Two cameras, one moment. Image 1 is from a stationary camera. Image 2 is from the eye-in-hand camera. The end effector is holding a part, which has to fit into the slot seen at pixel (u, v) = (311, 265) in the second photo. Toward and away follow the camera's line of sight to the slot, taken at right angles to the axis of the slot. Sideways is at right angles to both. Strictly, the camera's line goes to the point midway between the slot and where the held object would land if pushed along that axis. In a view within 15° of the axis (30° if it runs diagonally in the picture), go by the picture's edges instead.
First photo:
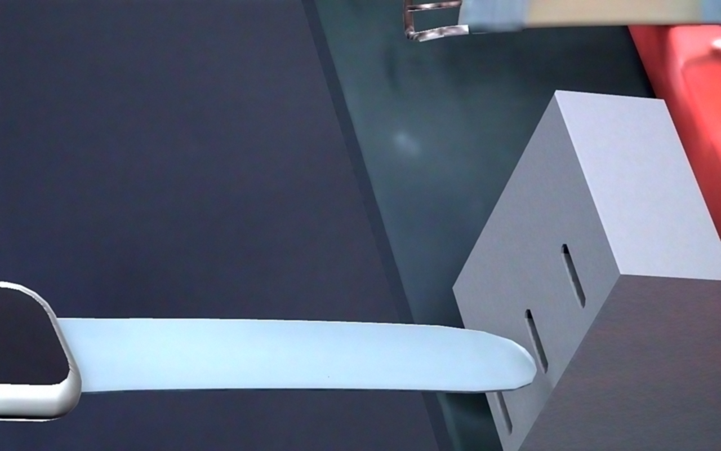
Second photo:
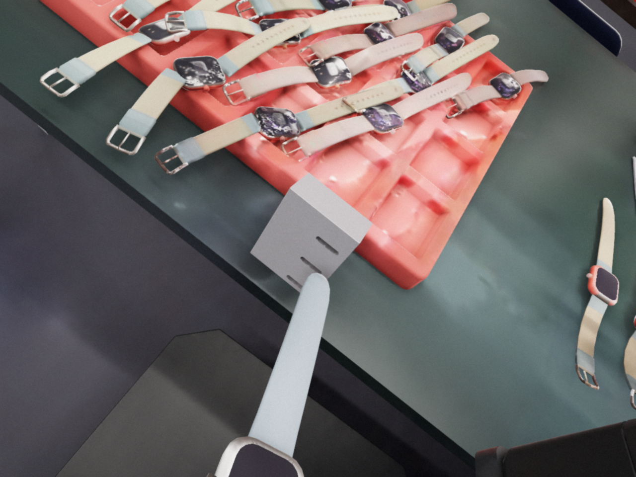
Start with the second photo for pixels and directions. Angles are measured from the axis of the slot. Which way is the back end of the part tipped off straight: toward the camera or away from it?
The back end is tipped toward the camera.

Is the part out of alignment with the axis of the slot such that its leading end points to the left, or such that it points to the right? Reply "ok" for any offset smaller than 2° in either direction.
Left

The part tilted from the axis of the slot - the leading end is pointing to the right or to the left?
Left

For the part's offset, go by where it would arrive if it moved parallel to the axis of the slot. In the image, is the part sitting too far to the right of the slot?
Yes

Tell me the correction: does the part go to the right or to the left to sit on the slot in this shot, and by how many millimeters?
To the left, 10 millimeters

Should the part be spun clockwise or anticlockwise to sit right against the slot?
clockwise

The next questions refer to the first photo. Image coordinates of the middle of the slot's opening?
(536, 341)

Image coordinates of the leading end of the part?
(531, 362)

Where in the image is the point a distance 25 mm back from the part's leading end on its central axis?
(451, 360)

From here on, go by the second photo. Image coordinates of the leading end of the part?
(320, 275)

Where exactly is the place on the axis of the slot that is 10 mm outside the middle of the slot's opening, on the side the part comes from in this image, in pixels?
(305, 273)

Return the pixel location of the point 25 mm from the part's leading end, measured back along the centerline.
(315, 295)

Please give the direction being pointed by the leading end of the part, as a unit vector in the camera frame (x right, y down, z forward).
[0.16, -0.46, 0.88]

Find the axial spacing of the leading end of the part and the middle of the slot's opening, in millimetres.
5

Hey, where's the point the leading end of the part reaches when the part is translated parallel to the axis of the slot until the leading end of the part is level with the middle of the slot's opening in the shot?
(323, 271)

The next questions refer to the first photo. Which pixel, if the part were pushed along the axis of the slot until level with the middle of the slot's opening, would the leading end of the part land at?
(551, 363)

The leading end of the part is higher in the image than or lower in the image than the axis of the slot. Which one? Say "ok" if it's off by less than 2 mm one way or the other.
Lower

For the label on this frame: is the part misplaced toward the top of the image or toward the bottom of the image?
Bottom
